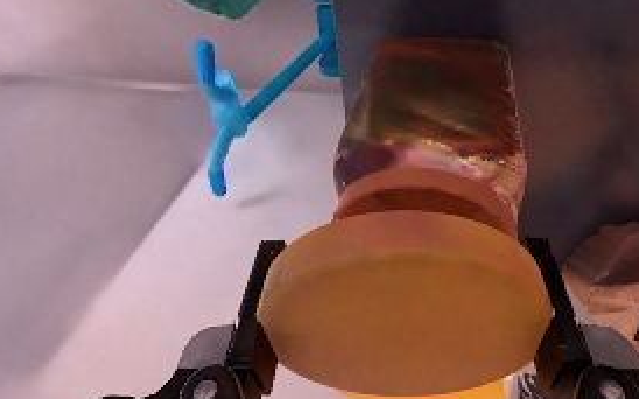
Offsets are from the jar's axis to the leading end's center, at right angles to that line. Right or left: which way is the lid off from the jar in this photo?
It's off to the left.

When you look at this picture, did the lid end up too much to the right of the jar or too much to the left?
left

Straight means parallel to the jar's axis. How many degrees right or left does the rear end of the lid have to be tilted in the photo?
8.7° left.

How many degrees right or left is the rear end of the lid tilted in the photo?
8.7° right.

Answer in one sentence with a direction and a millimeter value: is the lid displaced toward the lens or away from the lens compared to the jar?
It is displaced 22 mm toward the lens.

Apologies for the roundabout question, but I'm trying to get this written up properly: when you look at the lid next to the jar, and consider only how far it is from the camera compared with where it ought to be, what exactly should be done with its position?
Move it farther from the camera

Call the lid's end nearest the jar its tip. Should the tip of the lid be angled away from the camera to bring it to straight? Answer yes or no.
no

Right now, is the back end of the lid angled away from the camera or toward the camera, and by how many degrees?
Toward the camera, 2.1 degrees

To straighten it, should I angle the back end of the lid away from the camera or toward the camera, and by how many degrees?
Away from the camera, 2.1 degrees
